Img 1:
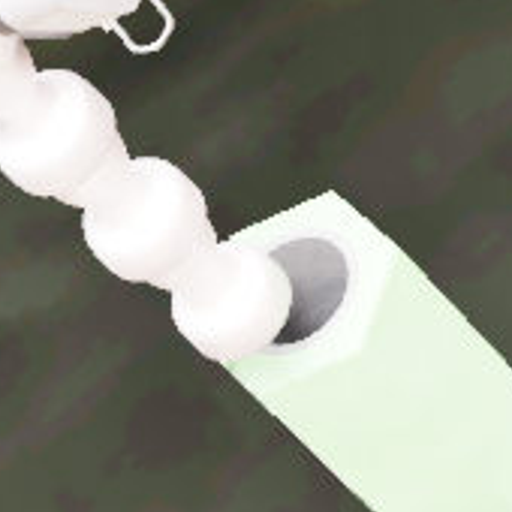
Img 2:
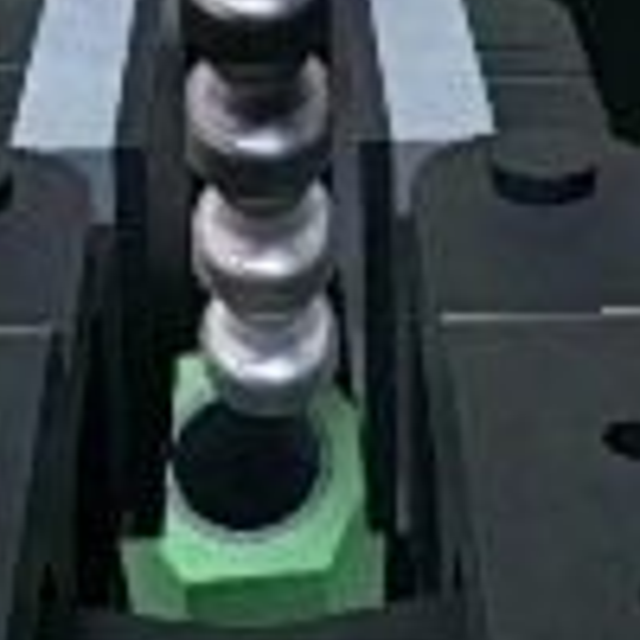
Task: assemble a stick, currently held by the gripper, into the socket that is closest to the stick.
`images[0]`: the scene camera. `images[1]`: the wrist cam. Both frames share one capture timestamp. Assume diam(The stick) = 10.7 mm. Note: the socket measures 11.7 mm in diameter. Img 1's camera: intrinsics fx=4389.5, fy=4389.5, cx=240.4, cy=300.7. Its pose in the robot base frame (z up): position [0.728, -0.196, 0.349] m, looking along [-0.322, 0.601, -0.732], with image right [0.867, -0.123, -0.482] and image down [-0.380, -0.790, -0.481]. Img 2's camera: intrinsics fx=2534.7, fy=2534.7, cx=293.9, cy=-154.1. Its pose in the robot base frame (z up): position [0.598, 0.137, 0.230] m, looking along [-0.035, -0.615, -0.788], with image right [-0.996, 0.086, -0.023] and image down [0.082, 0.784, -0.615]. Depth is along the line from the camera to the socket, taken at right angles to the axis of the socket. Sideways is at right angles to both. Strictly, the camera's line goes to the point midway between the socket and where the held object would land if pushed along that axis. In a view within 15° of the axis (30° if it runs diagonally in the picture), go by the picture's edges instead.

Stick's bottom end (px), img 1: x=242, y=311
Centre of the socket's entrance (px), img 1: x=294, y=290
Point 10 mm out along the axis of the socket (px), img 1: x=242, y=238
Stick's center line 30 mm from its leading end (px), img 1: x=74, y=153
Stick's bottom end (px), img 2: x=270, y=355
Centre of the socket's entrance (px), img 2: x=246, y=460
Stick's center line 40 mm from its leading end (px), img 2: x=258, y=65
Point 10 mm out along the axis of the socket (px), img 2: x=241, y=403
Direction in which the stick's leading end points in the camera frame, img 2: [0.01, 0.63, 0.78]
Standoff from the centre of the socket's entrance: 7 mm
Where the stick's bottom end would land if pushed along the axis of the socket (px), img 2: x=273, y=394
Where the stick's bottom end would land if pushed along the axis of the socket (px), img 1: x=277, y=346
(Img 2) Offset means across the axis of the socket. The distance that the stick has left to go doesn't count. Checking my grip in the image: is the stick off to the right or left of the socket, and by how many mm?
Right, 3 mm
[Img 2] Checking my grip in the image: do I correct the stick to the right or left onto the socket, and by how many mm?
Left, 3 mm
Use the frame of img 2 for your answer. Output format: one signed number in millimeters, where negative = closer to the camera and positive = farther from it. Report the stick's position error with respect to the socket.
5
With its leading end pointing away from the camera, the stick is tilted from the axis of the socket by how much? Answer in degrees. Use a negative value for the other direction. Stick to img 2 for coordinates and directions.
-1
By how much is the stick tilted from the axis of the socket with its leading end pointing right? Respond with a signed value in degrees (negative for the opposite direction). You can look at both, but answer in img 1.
1
